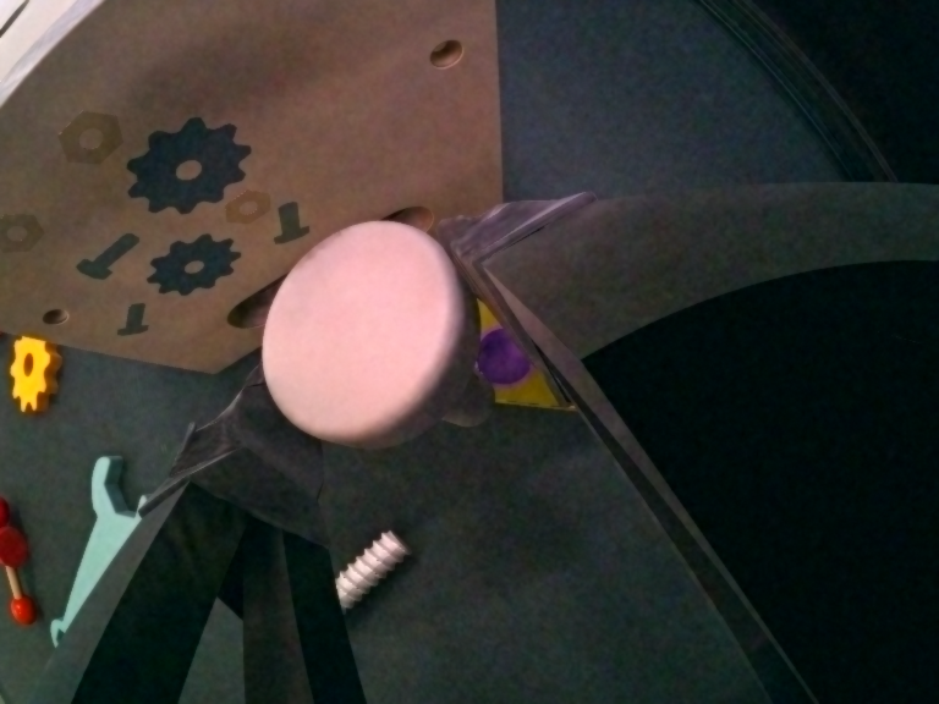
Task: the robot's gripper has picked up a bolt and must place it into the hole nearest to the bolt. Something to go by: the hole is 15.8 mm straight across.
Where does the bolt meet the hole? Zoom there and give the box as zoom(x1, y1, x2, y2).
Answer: zoom(340, 330, 550, 540)
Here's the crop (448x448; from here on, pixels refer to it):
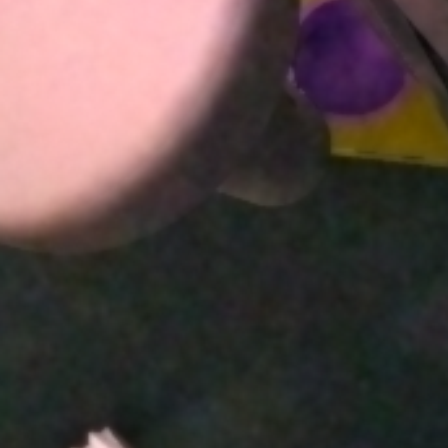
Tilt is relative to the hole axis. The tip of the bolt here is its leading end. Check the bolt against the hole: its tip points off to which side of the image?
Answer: Right
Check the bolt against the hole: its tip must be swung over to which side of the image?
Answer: Left
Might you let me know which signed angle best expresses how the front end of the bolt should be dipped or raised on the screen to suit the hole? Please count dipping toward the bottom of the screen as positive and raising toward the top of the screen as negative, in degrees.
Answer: -10°
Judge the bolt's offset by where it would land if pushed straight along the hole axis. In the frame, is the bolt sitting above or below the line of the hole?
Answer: Below
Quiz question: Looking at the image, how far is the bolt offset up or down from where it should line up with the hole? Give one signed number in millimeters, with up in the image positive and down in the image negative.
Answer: -13 mm
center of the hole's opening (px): [350, 55]
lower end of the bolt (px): [276, 149]
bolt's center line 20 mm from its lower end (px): [212, 108]
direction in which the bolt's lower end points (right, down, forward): [0.31, 0.30, 0.90]
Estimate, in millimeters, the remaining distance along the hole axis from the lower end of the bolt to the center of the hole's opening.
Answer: Unclear from nearly end-on: about 9 to 22 mm. A side view would settle it.
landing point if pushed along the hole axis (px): [283, 152]
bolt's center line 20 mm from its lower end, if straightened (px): [259, 142]
